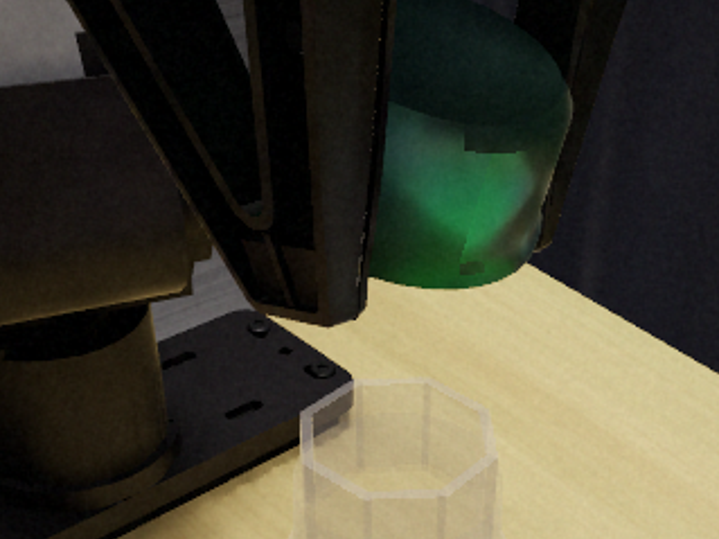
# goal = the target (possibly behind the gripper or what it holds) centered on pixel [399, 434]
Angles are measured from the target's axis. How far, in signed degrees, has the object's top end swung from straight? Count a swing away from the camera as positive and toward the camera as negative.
-5°
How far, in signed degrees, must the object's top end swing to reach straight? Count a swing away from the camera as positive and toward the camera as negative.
+5°
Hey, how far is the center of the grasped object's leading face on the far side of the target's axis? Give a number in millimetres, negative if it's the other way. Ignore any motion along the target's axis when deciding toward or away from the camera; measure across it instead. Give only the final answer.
10.1
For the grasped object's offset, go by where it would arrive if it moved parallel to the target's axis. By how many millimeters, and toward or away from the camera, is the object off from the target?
10.1 mm away from the camera.
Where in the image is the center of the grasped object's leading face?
(402, 198)
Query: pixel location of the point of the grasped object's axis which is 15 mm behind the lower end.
(430, 80)
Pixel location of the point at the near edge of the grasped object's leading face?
(399, 285)
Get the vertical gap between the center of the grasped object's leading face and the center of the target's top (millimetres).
26.5 mm
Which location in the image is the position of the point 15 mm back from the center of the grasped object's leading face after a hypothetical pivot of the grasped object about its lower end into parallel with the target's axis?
(403, 69)
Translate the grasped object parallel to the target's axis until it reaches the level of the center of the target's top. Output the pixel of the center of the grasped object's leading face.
(400, 385)
